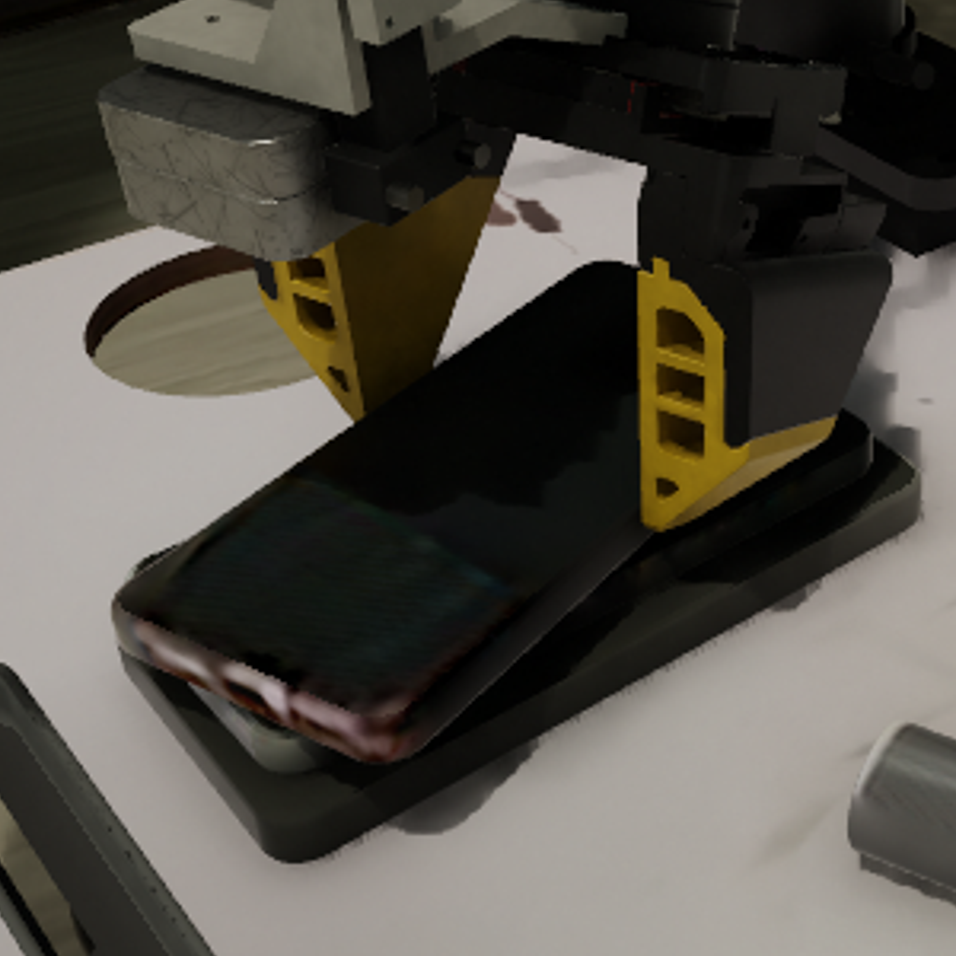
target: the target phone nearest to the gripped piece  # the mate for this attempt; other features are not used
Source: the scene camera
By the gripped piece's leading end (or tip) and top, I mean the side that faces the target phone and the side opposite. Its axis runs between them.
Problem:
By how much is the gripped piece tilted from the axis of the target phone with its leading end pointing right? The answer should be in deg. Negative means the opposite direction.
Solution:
0
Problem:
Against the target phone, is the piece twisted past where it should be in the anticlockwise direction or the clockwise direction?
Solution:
anticlockwise
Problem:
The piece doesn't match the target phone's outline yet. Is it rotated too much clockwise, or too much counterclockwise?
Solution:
It's rotated too much counterclockwise.
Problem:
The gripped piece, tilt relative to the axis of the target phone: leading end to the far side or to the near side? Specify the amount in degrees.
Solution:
1° to the near side
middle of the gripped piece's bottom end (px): (515, 485)
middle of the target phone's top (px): (520, 496)
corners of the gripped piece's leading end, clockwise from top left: (96, 647), (598, 285), (845, 358), (393, 779)
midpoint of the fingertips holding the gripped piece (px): (520, 475)
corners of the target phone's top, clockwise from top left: (107, 569), (699, 312), (886, 432), (268, 755)
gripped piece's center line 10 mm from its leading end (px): (511, 447)
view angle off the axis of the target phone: 54°
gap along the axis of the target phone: 3.3 mm
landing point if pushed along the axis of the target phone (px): (517, 498)
